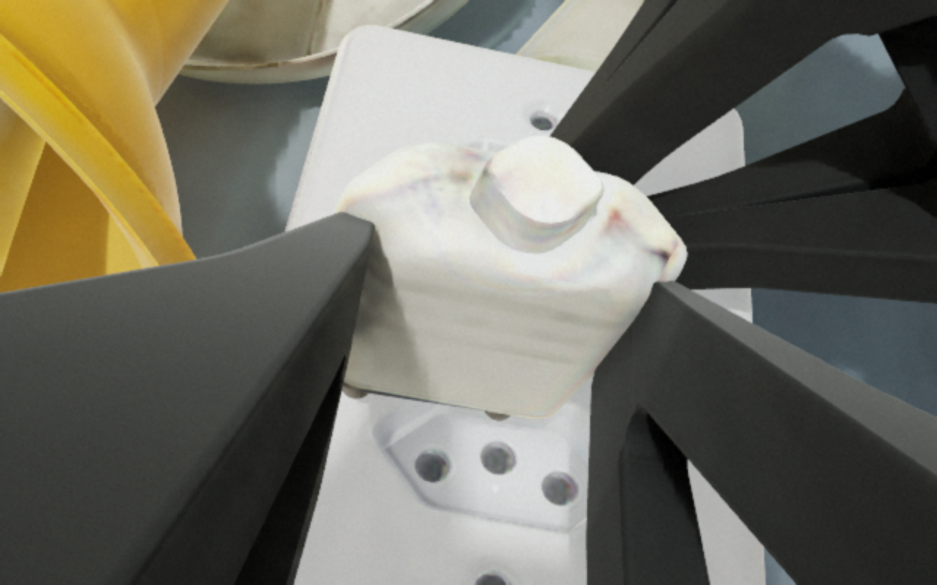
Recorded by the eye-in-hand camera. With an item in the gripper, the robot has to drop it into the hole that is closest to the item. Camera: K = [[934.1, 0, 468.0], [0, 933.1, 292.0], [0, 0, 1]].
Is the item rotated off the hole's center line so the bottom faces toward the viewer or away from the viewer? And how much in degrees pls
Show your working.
Bottom at (426, 397)
50 mm back along its center line: (515, 233)
If it were straight, that would be at (492, 165)
The difference has a component of 51.1 px toward the viewer
At about 8.47 px/mm, that's 51.1 / 8.47 = 6.0 mm
Its upper end leans asin(6.0 / 50) = 7° that way, so its bottom points away from the viewer
So: Away, 7°

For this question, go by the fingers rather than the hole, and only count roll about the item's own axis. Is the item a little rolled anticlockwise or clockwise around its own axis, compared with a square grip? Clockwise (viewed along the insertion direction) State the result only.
Anticlockwise

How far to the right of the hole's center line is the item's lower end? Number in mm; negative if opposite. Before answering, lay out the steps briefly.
Bottom at (426, 397), hole at (506, 453)
Gap along the axis ≈ 4.2 mm
Pushed straight in, it lands at (422, 410)
Its miss has a component of 93.9 px to the left
Scale that way ≈ 7.1 px/mm
Offset = 93.9 / 7.1 = 13.2 mm
So: -13.2

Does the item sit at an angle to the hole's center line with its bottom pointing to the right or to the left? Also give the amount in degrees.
Left, 5°

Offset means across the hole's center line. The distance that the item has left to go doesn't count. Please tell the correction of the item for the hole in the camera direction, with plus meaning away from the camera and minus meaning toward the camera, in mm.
-1.4 mm

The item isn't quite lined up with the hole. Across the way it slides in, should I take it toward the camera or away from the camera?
toward

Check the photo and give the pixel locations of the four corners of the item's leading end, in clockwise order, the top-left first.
(343, 369), (510, 395), (508, 425), (338, 399)

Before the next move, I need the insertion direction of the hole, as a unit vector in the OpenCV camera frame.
[-0.16, 0.53, 0.83]

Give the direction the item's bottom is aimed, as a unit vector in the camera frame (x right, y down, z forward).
[-0.20, 0.40, 0.90]
